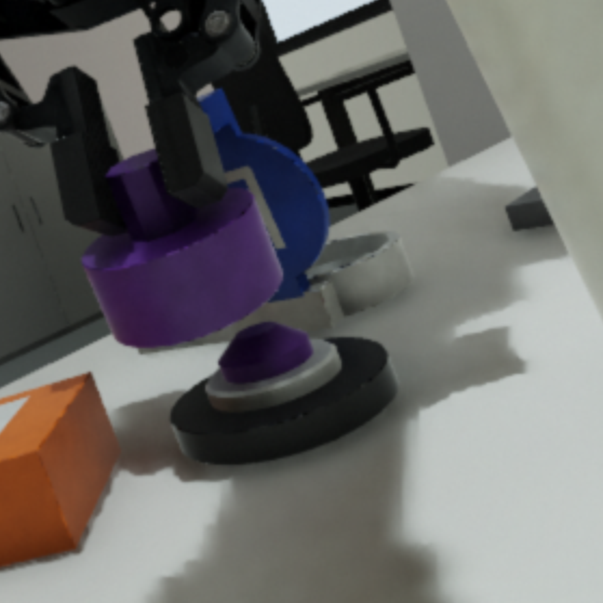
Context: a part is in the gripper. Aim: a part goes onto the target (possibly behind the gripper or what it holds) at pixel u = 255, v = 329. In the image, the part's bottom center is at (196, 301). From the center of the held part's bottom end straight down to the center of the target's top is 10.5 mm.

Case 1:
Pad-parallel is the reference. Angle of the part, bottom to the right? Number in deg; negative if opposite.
0
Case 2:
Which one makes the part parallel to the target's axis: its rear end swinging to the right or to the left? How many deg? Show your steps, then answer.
Bottom at (196, 301)
30 mm back along its center line: (143, 173)
If it were straight, that would be at (146, 169)
The difference has a component of 3.3 px to the left
At about 4.84 px/mm, that's 3.3 / 4.84 = 0.7 mm
Its rear end leans asin(0.7 / 30) = 1° that way, so its bottom points to the right
Answer: right, 1 deg
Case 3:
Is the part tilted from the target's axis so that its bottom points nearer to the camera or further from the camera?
further
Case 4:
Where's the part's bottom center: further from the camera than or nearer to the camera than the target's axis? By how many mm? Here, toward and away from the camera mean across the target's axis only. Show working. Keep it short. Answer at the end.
Bottom at (196, 301), target at (255, 329)
Gap along the axis ≈ 10.5 mm
Pushed straight on, it lands at (213, 347)
Its miss has a component of 3.5 px nearer to the camera
Scale that way ≈ 1.2 px/mm
Offset = 3.5 / 1.2 = 2.9 mm
Answer: nearer, 2.9 mm
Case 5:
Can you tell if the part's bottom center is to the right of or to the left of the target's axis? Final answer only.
left
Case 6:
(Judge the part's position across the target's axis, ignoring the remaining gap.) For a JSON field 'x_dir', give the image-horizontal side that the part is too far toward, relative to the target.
left
